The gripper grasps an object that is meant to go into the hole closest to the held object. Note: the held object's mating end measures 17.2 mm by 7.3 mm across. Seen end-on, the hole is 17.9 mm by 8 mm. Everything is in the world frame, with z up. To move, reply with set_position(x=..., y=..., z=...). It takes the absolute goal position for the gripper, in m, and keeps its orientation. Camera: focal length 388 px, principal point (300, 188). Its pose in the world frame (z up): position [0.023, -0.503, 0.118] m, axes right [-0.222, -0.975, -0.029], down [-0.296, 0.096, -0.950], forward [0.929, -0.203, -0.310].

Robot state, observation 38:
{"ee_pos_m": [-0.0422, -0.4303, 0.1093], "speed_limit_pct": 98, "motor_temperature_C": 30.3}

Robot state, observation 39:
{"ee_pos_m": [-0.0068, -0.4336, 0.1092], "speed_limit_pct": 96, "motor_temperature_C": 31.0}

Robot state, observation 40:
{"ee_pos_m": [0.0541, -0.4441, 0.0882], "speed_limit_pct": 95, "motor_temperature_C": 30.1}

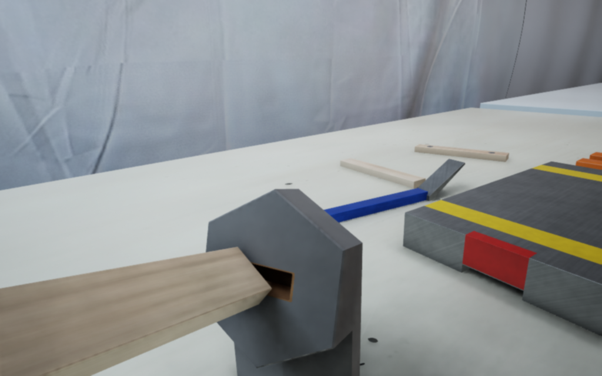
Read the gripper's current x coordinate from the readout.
0.0541
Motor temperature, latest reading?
30.1 C
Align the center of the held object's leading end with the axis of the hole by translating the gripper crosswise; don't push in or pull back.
set_position(x=0.0506, y=-0.4479, z=0.0875)
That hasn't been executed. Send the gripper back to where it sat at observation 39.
set_position(x=-0.0068, y=-0.4336, z=0.1092)
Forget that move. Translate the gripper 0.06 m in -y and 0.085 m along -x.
set_position(x=-0.0309, y=-0.5041, z=0.0882)
